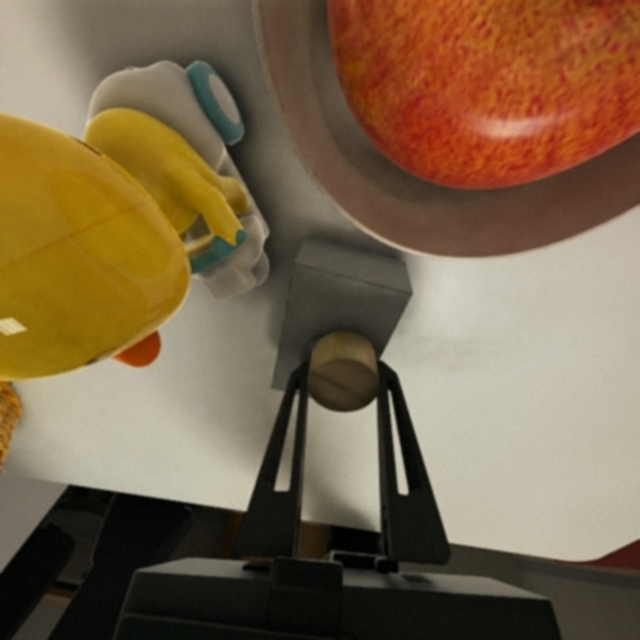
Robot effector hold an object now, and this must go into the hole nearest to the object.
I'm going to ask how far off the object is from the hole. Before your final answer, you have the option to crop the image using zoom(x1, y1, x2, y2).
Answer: zoom(270, 270, 430, 430)
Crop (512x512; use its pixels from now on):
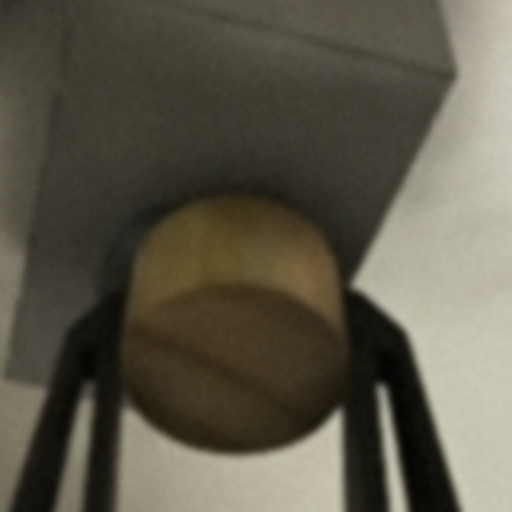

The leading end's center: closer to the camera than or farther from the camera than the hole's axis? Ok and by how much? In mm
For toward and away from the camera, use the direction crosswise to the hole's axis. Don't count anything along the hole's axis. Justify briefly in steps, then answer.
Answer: Leading end at (234, 279), hole at (193, 283)
Gap along the axis ≈ 4.9 mm
Pushed straight in, it lands at (236, 258)
Its miss has a component of 29.6 px closer to the camera
Scale that way ≈ 4.45 px/mm
Offset = 29.6 / 4.45 = 6.7 mm
So: closer, 6.7 mm

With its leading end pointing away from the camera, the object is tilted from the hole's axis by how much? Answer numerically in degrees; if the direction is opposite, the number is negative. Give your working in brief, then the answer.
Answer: Leading end at (234, 279)
20 mm back along its center line: (234, 368)
If it were straight, that would be at (225, 380)
The difference has a component of 12.0 px closer to the camera
At about 4.77 px/mm, that's 12.0 / 4.77 = 2.5 mm
Its tail end leans asin(2.5 / 20) = 7° that way, so its leading end points farther from the camera
So: +7

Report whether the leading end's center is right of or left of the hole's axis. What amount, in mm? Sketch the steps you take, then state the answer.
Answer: Leading end at (234, 279), hole at (193, 283)
Gap along the axis ≈ 4.9 mm
Pushed straight in, it lands at (236, 258)
Its miss has a component of 40.0 px right
Scale that way ≈ 6.14 px/mm
Offset = 40.0 / 6.14 = 6.5 mm
So: right, 6.5 mm

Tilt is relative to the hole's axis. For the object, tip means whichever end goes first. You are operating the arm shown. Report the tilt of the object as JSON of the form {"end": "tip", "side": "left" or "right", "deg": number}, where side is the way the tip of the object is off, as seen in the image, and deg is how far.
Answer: {"end": "tip", "side": "left", "deg": 3}
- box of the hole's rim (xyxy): [91, 202, 297, 353]
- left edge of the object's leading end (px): (134, 270)
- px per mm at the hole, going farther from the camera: 4.3
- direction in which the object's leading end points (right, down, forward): [0.07, -0.50, 0.87]
